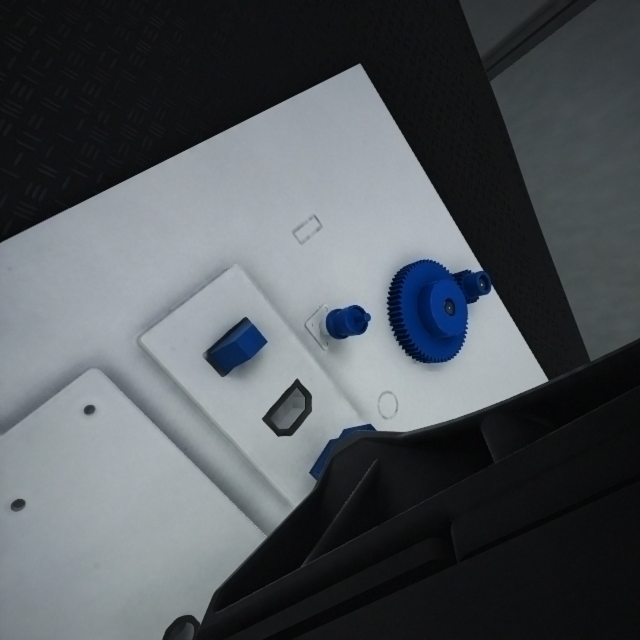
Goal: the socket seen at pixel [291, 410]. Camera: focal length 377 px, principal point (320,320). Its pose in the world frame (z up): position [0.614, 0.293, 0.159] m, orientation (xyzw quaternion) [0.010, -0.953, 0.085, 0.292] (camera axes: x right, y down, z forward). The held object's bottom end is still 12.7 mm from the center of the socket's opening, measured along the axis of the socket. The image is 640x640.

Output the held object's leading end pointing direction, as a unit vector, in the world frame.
[0.02, 0.20, -0.98]
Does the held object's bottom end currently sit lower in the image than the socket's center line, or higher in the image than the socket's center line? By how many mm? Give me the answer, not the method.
18 mm lower
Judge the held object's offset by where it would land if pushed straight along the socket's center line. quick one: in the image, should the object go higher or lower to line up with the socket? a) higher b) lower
a
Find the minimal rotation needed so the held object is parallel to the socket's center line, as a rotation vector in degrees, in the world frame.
[-12, 1, 0]
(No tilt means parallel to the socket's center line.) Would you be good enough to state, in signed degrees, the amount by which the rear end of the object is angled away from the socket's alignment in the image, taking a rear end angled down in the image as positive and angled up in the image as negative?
-12°
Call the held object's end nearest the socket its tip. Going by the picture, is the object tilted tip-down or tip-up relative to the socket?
tip-down
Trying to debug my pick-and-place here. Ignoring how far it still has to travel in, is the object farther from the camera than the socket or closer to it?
Farther
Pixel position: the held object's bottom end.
(326,462)
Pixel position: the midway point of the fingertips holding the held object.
(359,450)
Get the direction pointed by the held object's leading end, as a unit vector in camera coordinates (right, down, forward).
[-0.56, 0.35, 0.75]
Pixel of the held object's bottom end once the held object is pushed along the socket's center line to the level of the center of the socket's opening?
(309,457)
